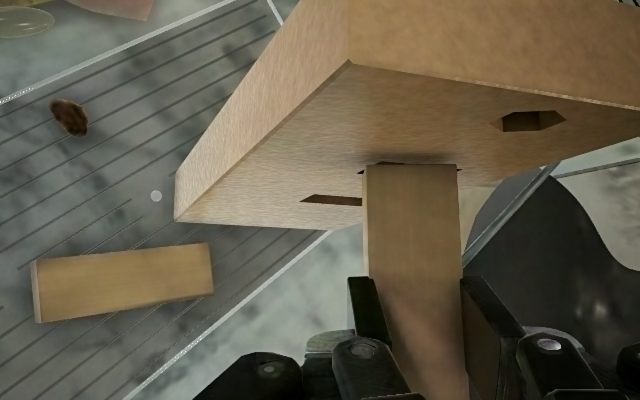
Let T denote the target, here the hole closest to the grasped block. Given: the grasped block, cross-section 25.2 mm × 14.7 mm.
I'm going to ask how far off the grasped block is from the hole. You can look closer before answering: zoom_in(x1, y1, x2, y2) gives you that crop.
zoom_in(220, 10, 610, 400)
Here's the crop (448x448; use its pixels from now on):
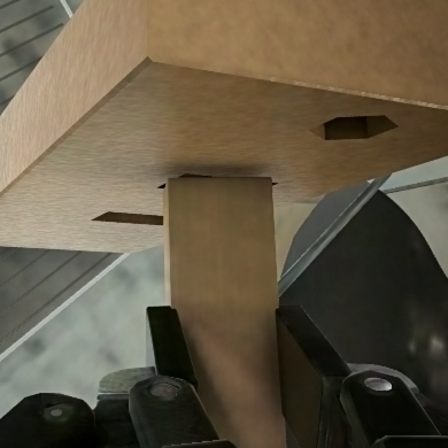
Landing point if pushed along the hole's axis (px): [215, 173]

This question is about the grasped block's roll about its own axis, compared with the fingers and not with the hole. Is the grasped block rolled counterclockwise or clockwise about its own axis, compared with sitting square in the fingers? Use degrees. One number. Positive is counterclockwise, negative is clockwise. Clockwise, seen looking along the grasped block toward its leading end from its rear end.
1
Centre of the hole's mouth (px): [216, 185]

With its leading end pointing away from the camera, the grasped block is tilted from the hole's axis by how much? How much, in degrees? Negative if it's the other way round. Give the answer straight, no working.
0
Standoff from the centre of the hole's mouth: 0.27 cm

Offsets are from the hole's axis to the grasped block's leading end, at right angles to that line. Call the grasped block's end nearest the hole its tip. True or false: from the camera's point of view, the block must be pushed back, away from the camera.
True

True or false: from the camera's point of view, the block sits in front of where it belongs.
True
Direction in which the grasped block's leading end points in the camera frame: [-0.01, -0.98, 0.19]
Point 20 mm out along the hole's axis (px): [218, 259]

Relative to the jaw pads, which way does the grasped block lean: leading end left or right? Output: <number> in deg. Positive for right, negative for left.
1

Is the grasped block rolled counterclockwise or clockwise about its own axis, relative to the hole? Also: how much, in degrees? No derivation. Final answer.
Counterclockwise, 20 deg
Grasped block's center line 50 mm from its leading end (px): [223, 389]
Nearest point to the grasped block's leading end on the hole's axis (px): [217, 195]
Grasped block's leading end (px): [215, 184]
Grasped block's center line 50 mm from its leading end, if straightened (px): [220, 388]

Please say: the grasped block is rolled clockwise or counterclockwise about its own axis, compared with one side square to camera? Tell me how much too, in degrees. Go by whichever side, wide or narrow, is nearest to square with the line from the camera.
Clockwise, 10 deg
